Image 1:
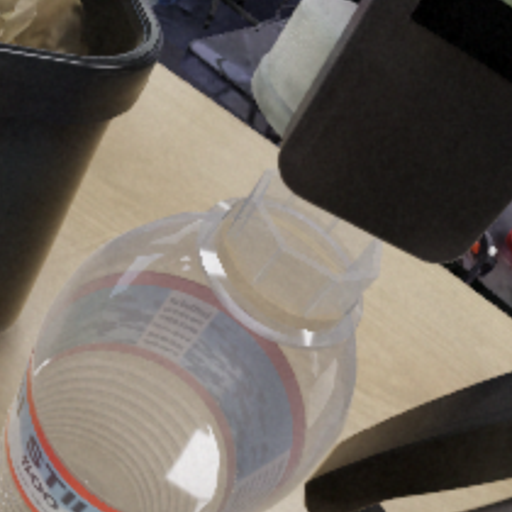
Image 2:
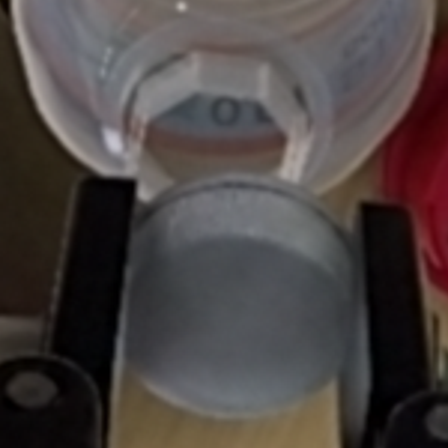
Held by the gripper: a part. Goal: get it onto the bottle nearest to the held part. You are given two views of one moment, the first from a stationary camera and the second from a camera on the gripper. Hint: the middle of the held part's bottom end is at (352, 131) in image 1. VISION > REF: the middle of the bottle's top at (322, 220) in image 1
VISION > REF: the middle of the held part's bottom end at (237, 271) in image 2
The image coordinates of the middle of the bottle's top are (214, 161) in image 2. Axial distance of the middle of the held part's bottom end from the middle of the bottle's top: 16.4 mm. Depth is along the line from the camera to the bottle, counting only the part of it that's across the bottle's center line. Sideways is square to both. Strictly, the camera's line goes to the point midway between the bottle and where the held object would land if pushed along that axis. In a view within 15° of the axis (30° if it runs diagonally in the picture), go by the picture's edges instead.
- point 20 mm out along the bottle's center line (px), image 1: (400, 118)
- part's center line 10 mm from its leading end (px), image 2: (235, 320)
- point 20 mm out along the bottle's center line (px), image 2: (210, 248)
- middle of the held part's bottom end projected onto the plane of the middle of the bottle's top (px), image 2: (239, 199)
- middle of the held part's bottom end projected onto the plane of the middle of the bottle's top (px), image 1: (288, 218)

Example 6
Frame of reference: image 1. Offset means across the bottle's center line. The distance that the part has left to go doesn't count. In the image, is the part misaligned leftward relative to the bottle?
Yes

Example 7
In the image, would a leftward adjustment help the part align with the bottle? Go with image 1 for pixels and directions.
No

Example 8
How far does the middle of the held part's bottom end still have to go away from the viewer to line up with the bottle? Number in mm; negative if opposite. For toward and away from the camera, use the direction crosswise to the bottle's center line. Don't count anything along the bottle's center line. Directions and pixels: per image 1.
+5.1

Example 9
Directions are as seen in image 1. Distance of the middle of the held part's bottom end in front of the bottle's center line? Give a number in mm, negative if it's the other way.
+5.1

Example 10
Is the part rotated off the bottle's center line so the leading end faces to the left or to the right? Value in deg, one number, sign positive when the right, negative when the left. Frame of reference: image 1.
+1
